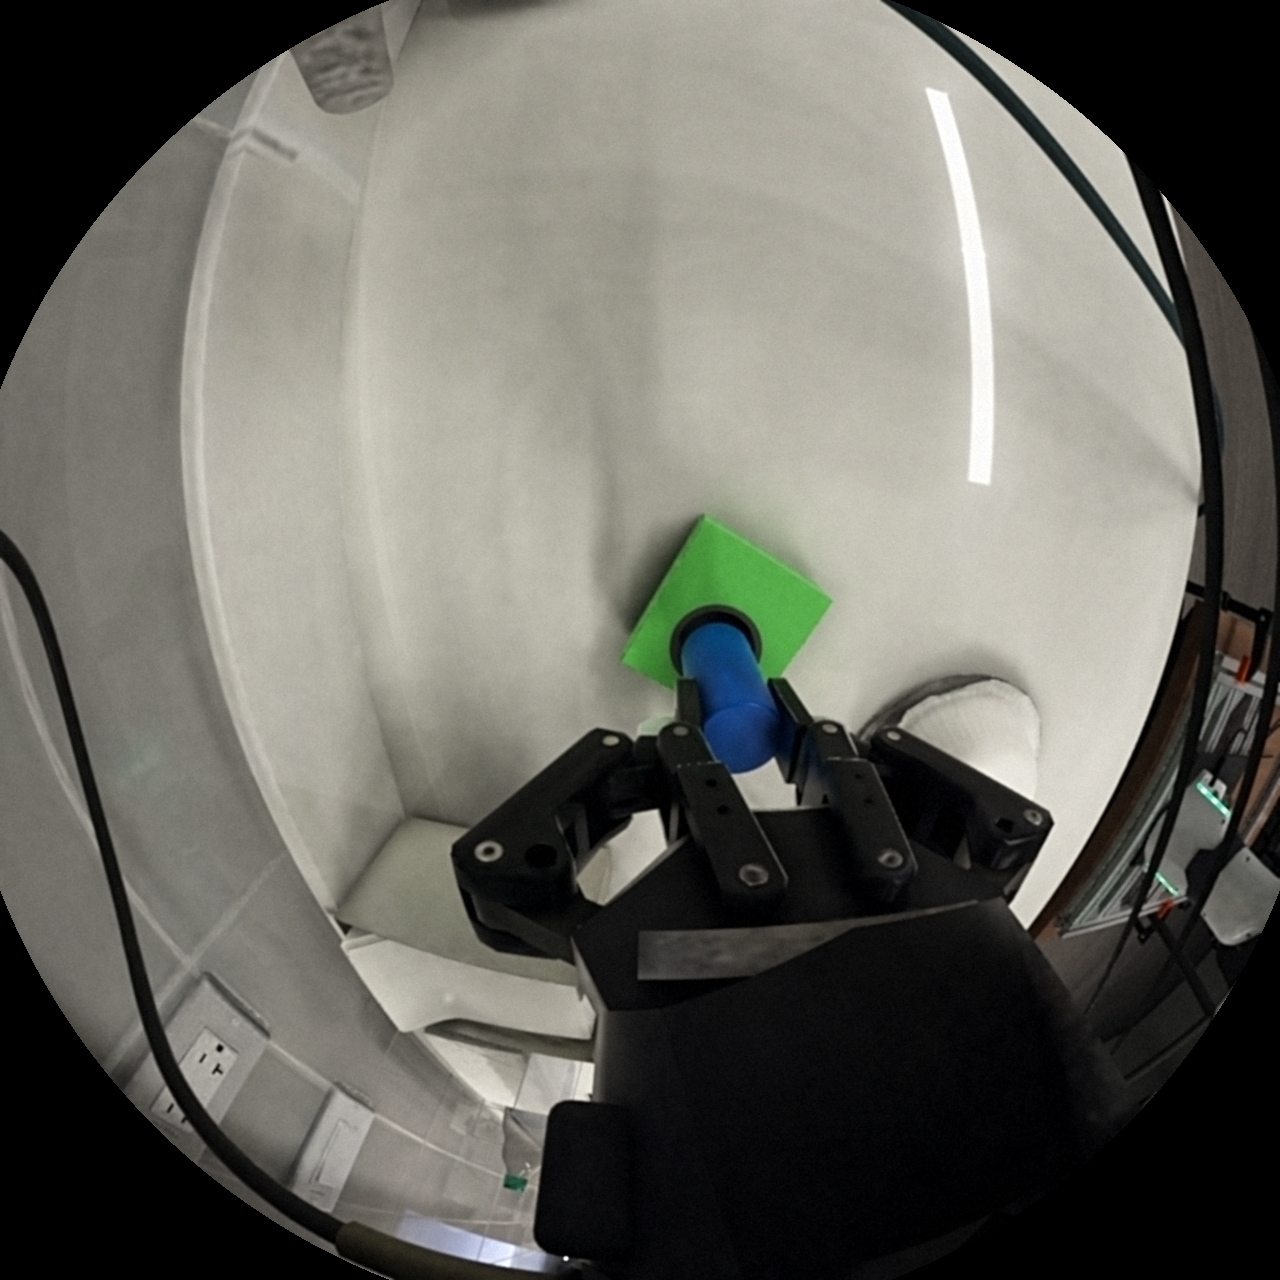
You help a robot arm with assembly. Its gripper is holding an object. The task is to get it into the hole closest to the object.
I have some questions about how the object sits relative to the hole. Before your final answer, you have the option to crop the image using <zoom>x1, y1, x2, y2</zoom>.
<zoom>590, 550, 820, 780</zoom>
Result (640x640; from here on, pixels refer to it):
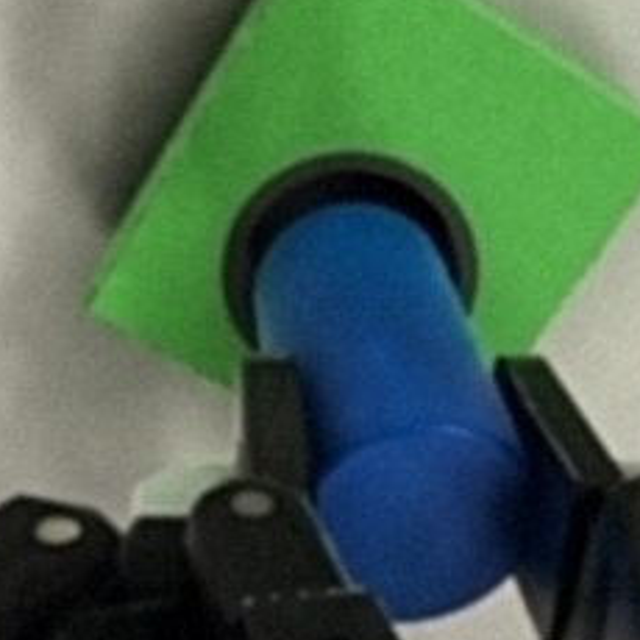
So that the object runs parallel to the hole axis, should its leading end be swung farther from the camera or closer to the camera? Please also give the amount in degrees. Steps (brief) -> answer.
Leading end at (349, 288)
50 mm back along its center line: (403, 477)
If it were straight, that would be at (360, 446)
The difference has a component of 37.1 px farther from the camera
At about 7.16 px/mm, that's 37.1 / 7.16 = 5.2 mm
Its back end leans asin(5.2 / 50) = 6° that way, so its leading end points closer to the camera
So: 6° farther
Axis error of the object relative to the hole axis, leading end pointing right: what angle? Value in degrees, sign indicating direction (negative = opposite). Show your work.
Leading end at (349, 288)
50 mm back along its center line: (403, 477)
If it were straight, that would be at (360, 446)
The difference has a component of 41.1 px right
At about 8.25 px/mm, that's 41.1 / 8.25 = 5.0 mm
Its back end leans asin(5.0 / 50) = 6° that way, so its leading end points left
So: -6
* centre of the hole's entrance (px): (350, 276)
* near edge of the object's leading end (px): (343, 201)
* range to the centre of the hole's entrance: 20.9 cm
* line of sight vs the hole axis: 22°
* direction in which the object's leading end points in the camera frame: [0.01, -0.43, 0.90]
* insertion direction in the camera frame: [0.12, -0.35, 0.93]
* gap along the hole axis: 5.2 mm
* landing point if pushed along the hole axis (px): (348, 276)
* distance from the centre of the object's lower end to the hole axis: 0.3 mm
